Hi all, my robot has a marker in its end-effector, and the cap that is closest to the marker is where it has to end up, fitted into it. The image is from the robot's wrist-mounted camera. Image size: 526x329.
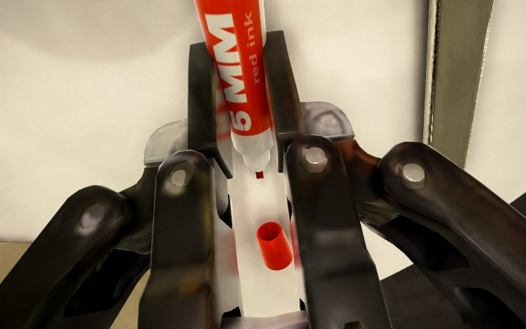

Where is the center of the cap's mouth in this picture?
(269, 231)
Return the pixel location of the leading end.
(260, 176)
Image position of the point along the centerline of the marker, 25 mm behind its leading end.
(252, 134)
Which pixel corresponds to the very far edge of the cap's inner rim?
(266, 223)
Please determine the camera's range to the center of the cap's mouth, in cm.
14.5 cm
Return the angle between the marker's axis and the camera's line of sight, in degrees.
40
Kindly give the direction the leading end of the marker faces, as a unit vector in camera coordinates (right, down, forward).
[0.10, 0.67, 0.73]
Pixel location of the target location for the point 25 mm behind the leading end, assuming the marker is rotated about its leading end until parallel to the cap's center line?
(244, 128)
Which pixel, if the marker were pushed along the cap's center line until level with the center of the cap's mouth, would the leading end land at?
(278, 231)
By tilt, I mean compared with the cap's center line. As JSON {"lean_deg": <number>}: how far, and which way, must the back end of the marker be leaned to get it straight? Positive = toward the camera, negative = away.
{"lean_deg": -14}
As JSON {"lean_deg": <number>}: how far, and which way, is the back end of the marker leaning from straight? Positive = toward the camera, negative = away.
{"lean_deg": 14}
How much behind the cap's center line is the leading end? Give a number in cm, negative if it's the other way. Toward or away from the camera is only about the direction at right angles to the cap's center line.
-0.22
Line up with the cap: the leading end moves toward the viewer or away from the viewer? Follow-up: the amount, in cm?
0.22 cm away
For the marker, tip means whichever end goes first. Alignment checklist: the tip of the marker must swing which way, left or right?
right
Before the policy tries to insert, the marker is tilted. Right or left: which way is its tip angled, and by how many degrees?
Left, 5 degrees
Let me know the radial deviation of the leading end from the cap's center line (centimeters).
0.52
